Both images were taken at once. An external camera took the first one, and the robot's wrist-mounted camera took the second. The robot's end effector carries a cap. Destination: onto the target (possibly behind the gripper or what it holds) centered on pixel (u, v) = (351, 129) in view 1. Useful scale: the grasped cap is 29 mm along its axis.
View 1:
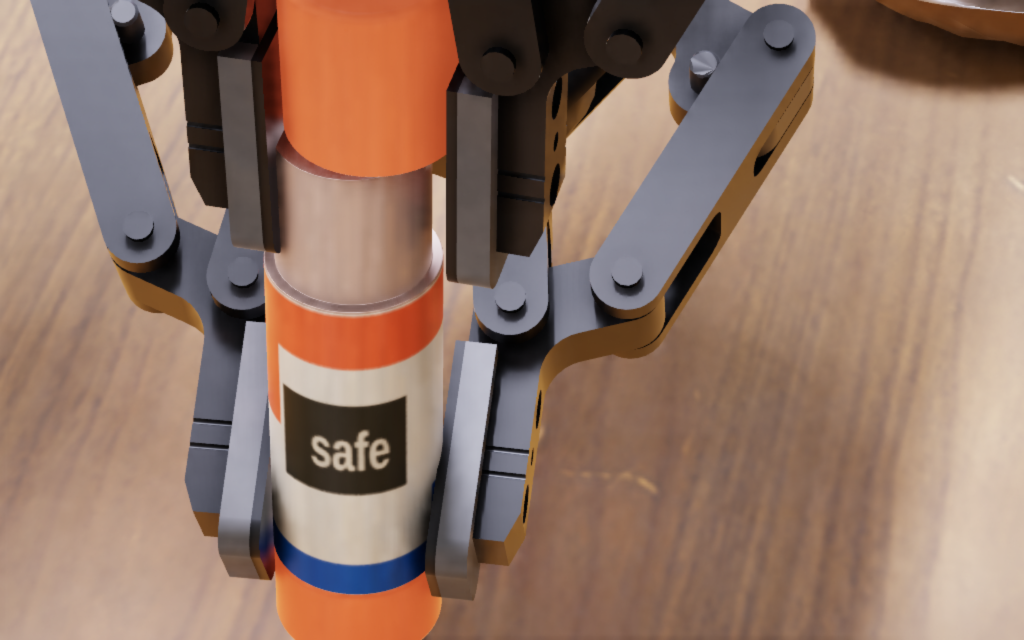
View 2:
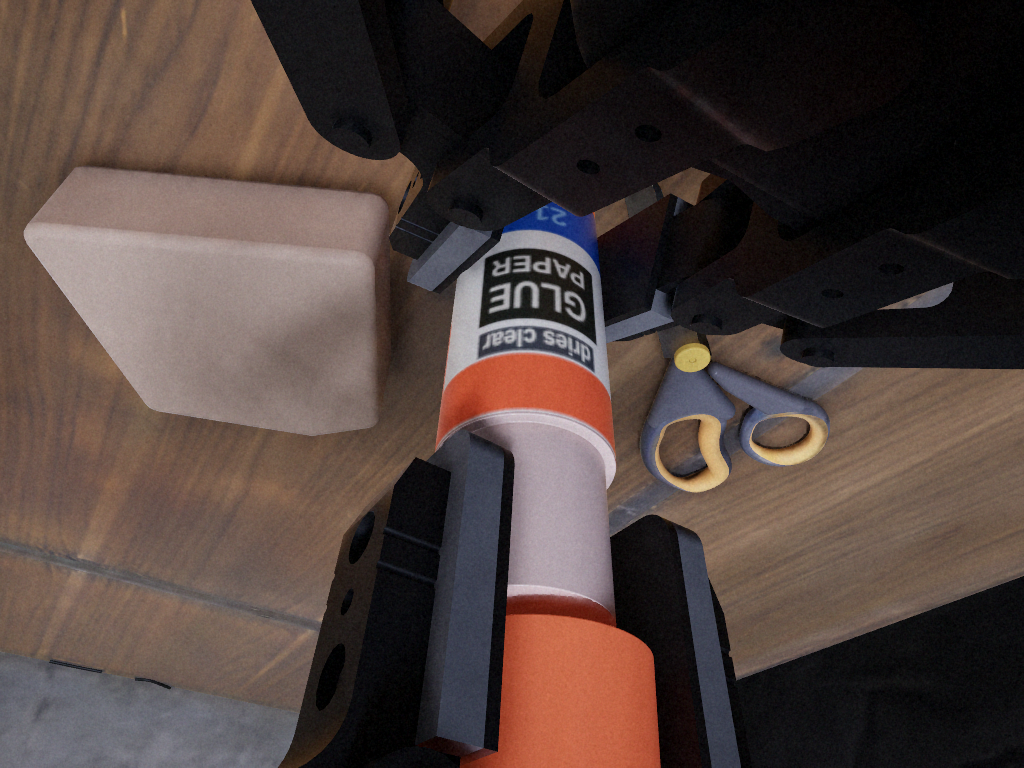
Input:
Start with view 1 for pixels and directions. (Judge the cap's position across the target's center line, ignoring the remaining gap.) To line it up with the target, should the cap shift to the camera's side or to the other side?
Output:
the other side
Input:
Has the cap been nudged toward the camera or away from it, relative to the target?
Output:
Toward it
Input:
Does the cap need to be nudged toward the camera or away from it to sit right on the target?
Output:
Away from it
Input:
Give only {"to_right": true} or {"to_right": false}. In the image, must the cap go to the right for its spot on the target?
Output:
{"to_right": false}
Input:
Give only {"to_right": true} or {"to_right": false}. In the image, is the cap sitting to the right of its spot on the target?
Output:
{"to_right": true}
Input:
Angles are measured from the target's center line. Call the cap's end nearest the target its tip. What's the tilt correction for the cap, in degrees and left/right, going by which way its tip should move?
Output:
2° left
